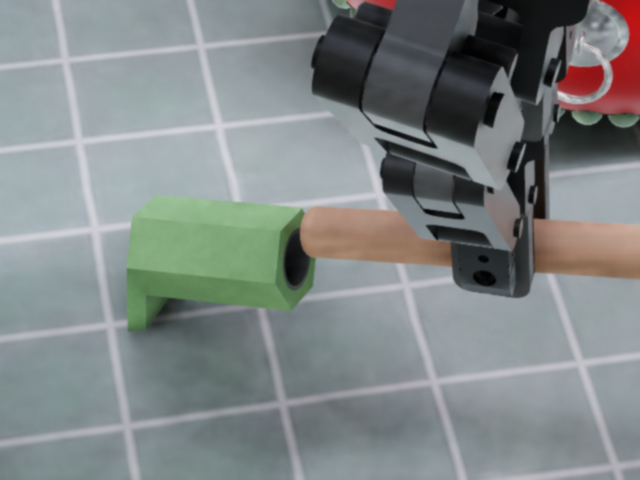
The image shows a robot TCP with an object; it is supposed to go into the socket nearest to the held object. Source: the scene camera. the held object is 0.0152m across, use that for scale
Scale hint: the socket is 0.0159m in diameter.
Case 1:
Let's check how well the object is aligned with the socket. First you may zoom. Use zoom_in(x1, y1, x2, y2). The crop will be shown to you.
zoom_in(280, 120, 460, 300)
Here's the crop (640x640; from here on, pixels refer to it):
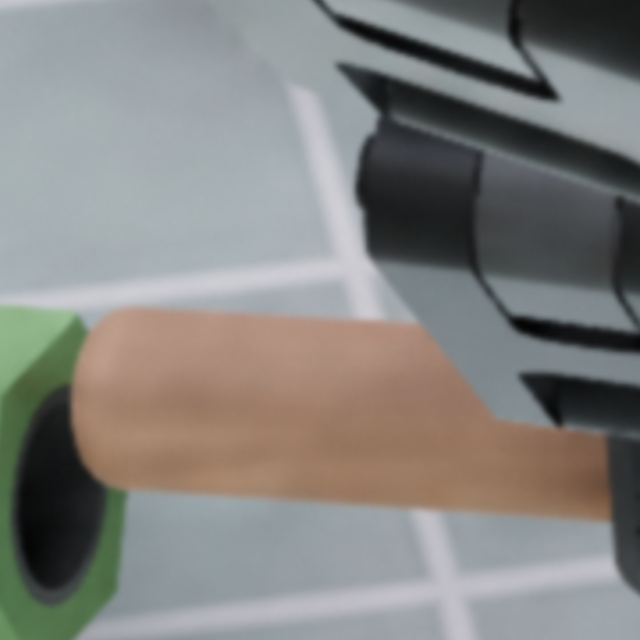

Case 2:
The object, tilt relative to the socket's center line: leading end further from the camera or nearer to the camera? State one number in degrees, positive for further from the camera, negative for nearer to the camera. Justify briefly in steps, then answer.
Leading end at (91, 395)
20 mm back along its center line: (321, 410)
If it were straight, that would be at (313, 415)
The difference has a component of 8.8 px further from the camera
At about 4.86 px/mm, that's 8.8 / 4.86 = 1.8 mm
Its rear end leans asin(1.8 / 20) = 5° that way, so its leading end points nearer to the camera
=> -5

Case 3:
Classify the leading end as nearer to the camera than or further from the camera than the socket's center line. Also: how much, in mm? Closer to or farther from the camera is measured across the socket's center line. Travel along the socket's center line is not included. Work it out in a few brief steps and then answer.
Leading end at (91, 395), socket at (60, 495)
Gap along the axis ≈ 4.6 mm
Pushed straight in, it lands at (41, 390)
Its miss has a component of 28.6 px nearer to the camera
Scale that way ≈ 5.17 px/mm
Offset = 28.6 / 5.17 = 5.5 mm
=> Nearer, 5.5 mm

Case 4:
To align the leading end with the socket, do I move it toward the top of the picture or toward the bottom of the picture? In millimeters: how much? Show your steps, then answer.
Leading end at (91, 395), socket at (60, 495)
Gap along the axis ≈ 4.6 mm
Pushed straight in, it lands at (41, 390)
Its miss has a component of 102.3 px toward the top of the picture
Scale that way ≈ 12.02 px/mm
Offset = 102.3 / 12.02 = 8.5 mm
=> Down, 8.5 mm

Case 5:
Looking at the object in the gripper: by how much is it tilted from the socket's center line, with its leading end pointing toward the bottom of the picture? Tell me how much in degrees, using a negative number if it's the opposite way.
2

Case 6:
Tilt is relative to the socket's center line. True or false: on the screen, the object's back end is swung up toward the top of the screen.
True

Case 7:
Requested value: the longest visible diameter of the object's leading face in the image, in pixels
170 px

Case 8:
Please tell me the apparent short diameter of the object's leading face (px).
58 px

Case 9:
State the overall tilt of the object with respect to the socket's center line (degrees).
5°
